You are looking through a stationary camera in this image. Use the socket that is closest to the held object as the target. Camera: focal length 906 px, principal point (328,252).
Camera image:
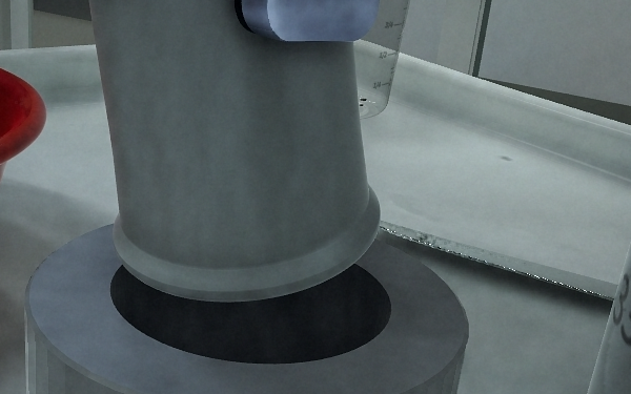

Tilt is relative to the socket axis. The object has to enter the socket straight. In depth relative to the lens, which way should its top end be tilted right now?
Away from the lens
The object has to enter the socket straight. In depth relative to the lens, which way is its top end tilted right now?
Toward the lens
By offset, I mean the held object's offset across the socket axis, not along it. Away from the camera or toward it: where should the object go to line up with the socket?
Toward it
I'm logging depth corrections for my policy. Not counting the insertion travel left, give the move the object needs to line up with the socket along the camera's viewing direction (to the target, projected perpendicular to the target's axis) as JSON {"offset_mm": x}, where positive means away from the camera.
{"offset_mm": -3.0}
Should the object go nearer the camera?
Yes
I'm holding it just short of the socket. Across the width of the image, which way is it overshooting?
To the left.
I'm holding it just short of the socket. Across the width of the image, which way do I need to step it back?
To the right.
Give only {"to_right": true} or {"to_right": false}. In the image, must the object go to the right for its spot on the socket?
{"to_right": true}
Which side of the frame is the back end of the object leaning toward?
Left
